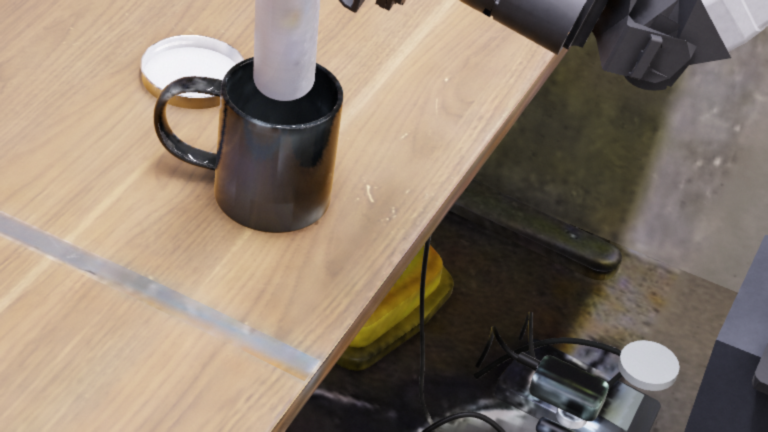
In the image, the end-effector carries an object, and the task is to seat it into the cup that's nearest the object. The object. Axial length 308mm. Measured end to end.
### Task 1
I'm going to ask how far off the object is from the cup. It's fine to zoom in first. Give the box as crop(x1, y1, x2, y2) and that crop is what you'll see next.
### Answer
crop(190, 0, 380, 190)
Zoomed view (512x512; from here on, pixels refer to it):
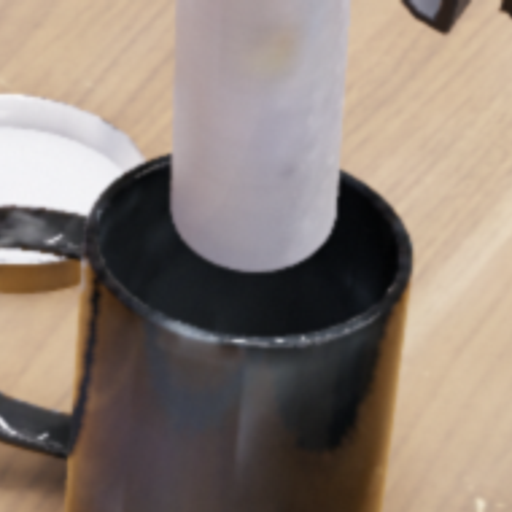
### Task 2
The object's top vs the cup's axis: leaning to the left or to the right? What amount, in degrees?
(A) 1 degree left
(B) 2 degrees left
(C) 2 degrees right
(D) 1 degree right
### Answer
B
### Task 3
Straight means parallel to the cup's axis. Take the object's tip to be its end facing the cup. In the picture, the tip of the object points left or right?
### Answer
right
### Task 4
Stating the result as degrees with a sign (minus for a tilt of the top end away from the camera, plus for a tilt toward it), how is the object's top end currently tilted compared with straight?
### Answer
+14°
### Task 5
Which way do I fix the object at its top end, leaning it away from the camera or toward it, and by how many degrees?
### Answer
Away from the camera, 14°
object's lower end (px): (253, 209)
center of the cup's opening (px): (249, 240)
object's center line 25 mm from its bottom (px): (256, 150)
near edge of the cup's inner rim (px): (240, 334)
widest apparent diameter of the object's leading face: 165 px
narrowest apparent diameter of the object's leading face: 127 px
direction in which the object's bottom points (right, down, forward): [-0.08, 0.57, 0.82]
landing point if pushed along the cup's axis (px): (250, 240)
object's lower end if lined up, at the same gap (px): (252, 209)
